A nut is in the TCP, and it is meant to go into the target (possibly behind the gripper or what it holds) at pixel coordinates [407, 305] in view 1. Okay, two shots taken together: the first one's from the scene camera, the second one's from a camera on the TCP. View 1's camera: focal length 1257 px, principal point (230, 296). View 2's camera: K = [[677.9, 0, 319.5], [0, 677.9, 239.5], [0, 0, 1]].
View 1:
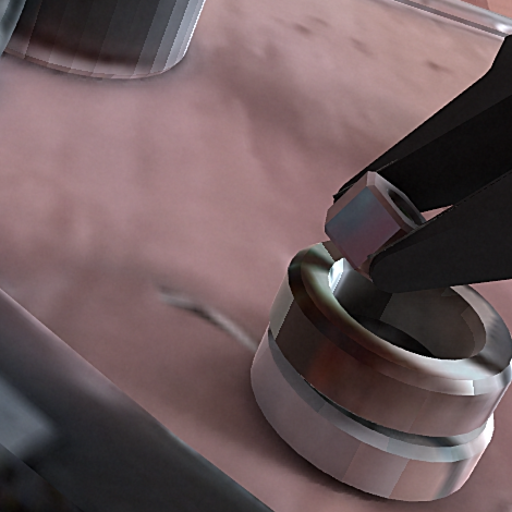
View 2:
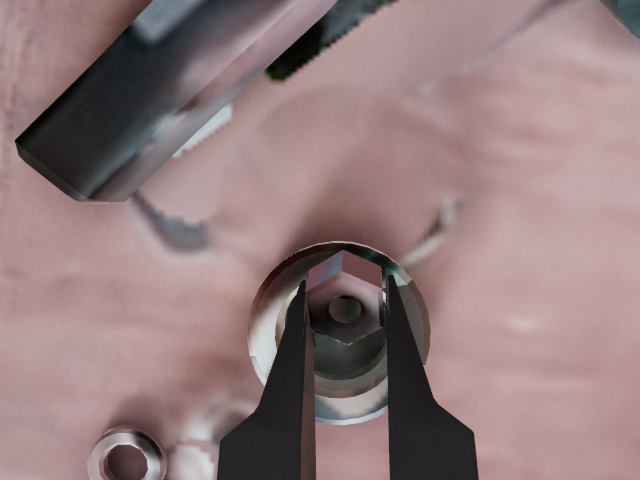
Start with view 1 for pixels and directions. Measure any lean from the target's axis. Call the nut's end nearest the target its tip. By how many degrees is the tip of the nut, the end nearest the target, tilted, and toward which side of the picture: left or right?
20.5° to the left
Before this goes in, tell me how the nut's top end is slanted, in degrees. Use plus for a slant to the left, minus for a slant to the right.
-20.5°
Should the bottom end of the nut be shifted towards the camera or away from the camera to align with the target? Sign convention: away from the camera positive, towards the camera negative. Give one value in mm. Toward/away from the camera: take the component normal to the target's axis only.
4.6
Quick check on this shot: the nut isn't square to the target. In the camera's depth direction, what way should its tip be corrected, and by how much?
Away from the camera, 12.2°
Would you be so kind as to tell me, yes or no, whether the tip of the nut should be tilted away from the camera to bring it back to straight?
Yes
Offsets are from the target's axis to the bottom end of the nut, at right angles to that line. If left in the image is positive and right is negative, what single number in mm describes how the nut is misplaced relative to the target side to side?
+10.4 mm
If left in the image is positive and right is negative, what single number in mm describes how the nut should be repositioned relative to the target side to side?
-10.4 mm
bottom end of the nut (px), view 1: (355, 253)
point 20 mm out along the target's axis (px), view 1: (464, 196)
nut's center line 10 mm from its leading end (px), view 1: (404, 207)
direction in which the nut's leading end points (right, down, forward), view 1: [-0.68, 0.65, 0.34]
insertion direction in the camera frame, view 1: [-0.34, 0.79, 0.52]
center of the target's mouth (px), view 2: (338, 335)
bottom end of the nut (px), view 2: (346, 284)
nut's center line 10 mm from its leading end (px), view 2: (344, 311)
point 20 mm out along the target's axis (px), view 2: (336, 356)
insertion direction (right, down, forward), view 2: [0.05, -0.04, 1.00]
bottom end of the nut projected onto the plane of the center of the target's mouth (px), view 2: (346, 280)
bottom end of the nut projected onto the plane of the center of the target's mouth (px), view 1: (339, 287)
